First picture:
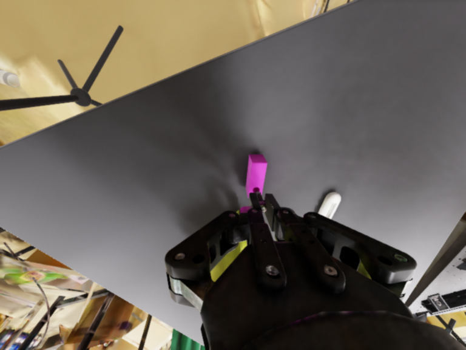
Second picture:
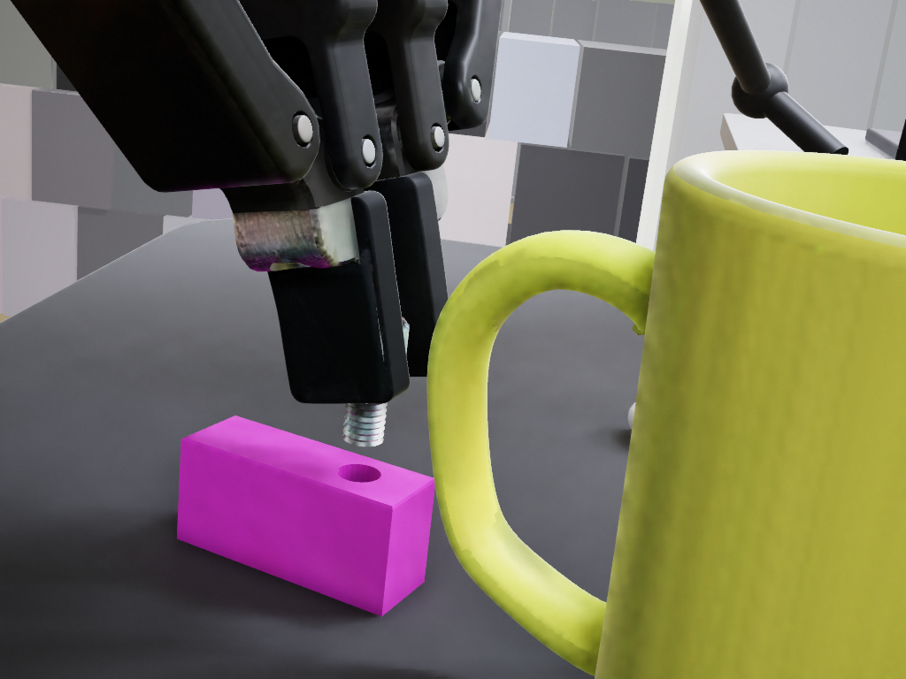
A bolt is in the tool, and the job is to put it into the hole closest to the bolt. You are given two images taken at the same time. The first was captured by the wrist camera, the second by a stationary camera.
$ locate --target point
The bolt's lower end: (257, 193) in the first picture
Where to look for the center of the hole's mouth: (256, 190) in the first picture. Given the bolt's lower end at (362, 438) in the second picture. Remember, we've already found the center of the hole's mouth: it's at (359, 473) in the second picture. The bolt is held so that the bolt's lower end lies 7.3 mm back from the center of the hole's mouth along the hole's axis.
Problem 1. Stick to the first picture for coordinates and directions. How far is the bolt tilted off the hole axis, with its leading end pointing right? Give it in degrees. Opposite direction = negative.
2
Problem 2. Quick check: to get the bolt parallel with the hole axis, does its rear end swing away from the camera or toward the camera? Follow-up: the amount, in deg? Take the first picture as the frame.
1° toward
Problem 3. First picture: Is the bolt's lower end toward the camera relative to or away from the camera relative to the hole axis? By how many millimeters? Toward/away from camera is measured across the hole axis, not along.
0.1 mm away
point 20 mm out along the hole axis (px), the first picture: (259, 201)
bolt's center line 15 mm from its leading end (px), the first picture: (259, 202)
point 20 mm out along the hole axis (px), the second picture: (368, 375)
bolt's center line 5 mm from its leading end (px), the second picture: (365, 413)
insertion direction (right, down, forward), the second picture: [-0.11, 0.95, 0.29]
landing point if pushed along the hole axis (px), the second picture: (359, 473)
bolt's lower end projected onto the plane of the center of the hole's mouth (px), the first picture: (256, 190)
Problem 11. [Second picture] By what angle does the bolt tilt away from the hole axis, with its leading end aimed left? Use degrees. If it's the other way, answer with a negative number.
1
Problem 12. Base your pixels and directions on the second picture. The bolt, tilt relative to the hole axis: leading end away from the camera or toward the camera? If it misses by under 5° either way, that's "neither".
neither
